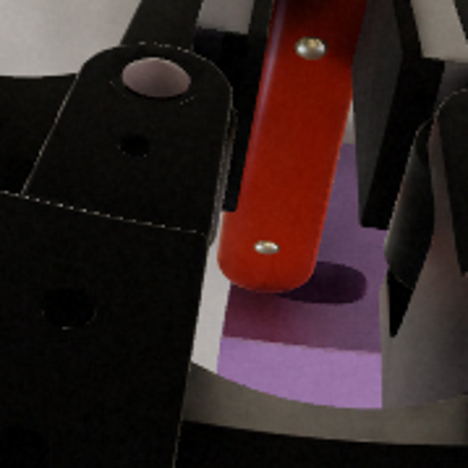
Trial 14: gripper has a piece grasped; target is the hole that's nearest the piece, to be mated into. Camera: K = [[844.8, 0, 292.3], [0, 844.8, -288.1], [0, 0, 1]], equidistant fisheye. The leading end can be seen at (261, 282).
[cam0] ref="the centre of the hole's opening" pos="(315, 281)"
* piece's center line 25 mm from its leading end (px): (274, 209)
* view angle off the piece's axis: 30.8°
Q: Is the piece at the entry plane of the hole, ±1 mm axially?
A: yes
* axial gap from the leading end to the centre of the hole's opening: 0.5 mm
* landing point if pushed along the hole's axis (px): (261, 284)
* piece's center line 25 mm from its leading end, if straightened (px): (277, 189)
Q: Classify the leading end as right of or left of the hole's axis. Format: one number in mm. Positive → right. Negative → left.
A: -9.7
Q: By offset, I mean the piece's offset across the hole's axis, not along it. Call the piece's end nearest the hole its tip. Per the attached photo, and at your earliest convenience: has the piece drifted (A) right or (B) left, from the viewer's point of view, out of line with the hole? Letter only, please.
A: B
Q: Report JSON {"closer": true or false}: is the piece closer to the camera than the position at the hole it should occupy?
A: {"closer": true}
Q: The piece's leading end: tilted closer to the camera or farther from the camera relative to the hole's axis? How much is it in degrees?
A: 10.6° farther
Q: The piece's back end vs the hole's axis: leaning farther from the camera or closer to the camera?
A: closer
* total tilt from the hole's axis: 10.6°
